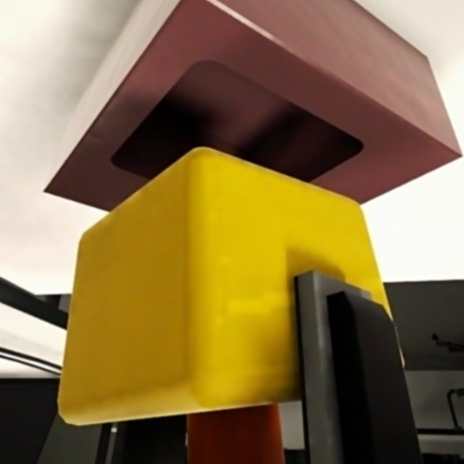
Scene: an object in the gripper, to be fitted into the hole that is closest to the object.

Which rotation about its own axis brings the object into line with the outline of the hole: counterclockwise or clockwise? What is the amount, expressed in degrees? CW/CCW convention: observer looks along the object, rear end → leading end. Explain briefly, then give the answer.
Across its leading end, its midline runs from (132, 191) to (287, 229)
Matched to the hole, that would run from (127, 194) to (291, 227)
So it's rolled about 5° clockwise
Final answer: 5° counterclockwise
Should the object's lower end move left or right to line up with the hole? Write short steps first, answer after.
Leading end at (220, 212), hole at (232, 155)
Gap along the axis ≈ 26.0 mm
Pushed straight in, it lands at (224, 150)
Its miss has a component of 8.5 px left
Scale that way ≈ 2.65 px/mm
Offset = 8.5 / 2.65 = 3.2 mm
Final answer: Right
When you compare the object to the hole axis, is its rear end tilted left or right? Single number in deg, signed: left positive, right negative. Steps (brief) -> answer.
Leading end at (220, 212)
50 mm back along its center line: (231, 386)
If it were straight, that would be at (208, 385)
The difference has a component of 22.8 px right
At about 3.76 px/mm, that's 22.8 / 3.76 = 6.1 mm
Its rear end leans asin(6.1 / 50) = 7° that way, so its leading end points left
Final answer: -7
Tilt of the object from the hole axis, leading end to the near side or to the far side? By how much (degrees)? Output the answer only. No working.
4° to the near side
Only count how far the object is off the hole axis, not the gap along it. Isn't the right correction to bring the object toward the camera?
No
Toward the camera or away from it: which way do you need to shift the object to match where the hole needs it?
Away
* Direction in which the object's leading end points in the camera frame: [-0.09, -0.83, 0.55]
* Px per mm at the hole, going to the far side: 1.5
